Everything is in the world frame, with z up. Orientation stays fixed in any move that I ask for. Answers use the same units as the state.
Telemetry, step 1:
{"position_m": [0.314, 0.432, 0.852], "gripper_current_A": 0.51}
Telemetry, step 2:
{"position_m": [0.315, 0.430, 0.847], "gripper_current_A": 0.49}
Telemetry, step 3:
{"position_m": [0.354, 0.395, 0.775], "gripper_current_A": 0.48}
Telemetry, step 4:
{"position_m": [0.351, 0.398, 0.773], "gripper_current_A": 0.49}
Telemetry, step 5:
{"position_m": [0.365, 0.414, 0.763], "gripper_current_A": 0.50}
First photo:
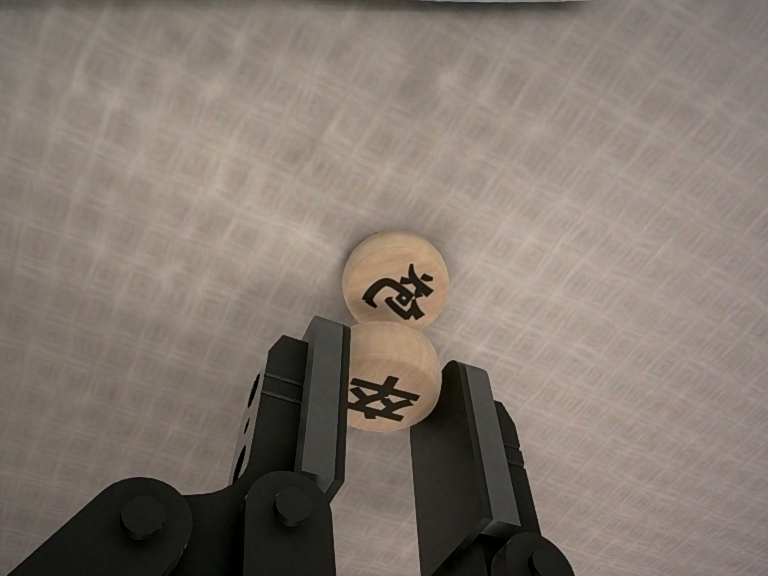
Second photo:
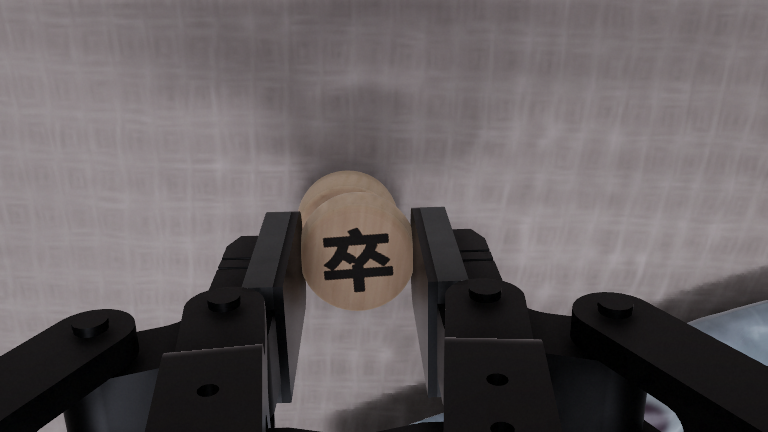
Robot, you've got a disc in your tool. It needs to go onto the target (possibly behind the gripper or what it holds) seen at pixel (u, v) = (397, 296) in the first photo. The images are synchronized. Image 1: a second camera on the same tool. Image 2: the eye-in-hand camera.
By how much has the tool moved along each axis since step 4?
[0.014, 0.016, -0.010]
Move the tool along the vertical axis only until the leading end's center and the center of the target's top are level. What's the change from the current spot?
[0.000, 0.000, -0.016]
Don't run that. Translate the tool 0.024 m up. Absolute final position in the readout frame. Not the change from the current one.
[0.365, 0.414, 0.787]
